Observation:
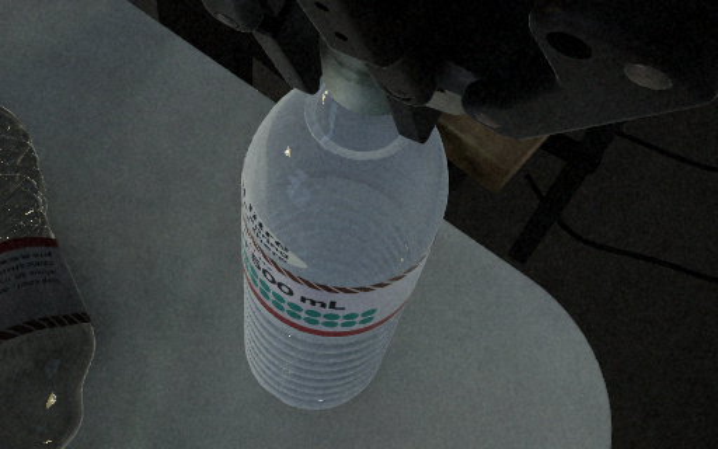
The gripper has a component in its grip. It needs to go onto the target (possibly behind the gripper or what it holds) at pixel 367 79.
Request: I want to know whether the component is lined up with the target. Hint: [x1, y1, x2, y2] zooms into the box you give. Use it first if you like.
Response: [330, 0, 550, 220]
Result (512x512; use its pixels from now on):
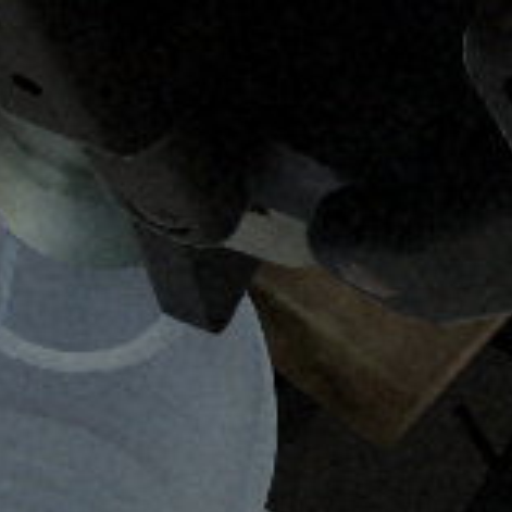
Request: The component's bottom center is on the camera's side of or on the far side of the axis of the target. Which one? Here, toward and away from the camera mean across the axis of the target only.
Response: Far side
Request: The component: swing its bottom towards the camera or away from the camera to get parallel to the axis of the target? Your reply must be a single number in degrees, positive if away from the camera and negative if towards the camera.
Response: -6
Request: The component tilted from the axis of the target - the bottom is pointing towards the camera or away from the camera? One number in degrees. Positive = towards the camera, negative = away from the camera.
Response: -6
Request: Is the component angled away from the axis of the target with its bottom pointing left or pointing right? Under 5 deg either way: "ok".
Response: Right
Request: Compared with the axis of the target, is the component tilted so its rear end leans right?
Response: No
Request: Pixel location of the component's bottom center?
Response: (109, 161)
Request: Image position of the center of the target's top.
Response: (88, 184)
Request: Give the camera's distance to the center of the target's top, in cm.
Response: 20.2 cm
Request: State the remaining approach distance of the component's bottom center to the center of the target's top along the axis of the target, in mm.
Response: 3.1 mm
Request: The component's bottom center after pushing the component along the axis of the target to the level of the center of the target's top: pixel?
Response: (105, 180)
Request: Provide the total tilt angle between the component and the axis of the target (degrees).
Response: 10 deg
